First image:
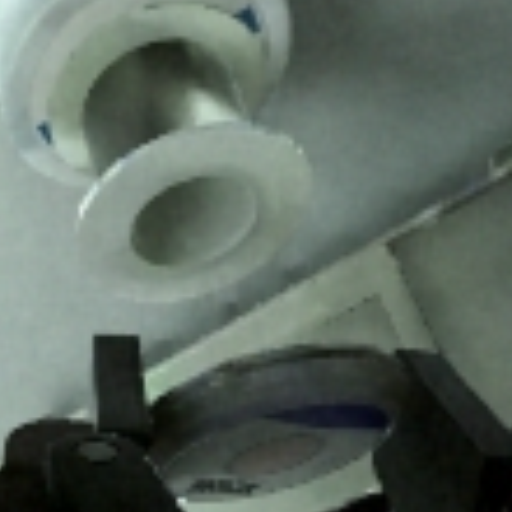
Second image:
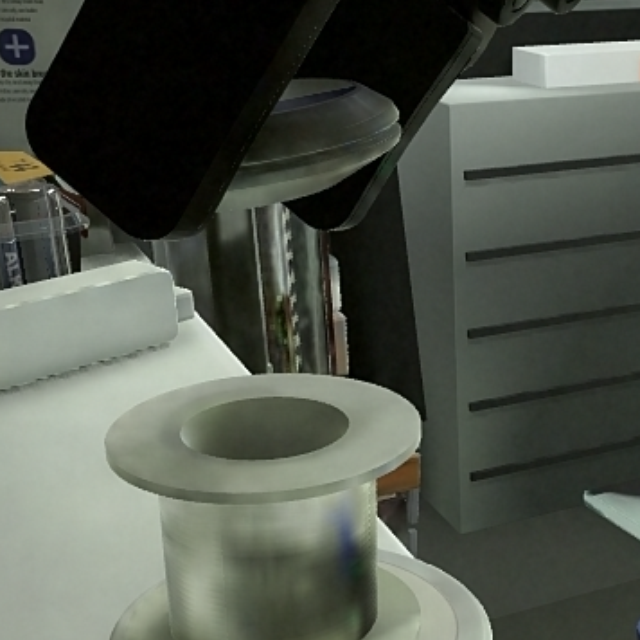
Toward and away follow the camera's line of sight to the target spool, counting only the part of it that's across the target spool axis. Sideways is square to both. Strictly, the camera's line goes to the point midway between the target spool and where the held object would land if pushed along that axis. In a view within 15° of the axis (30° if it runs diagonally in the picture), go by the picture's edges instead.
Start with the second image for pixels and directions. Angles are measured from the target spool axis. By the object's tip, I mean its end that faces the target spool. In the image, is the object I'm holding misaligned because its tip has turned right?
Yes
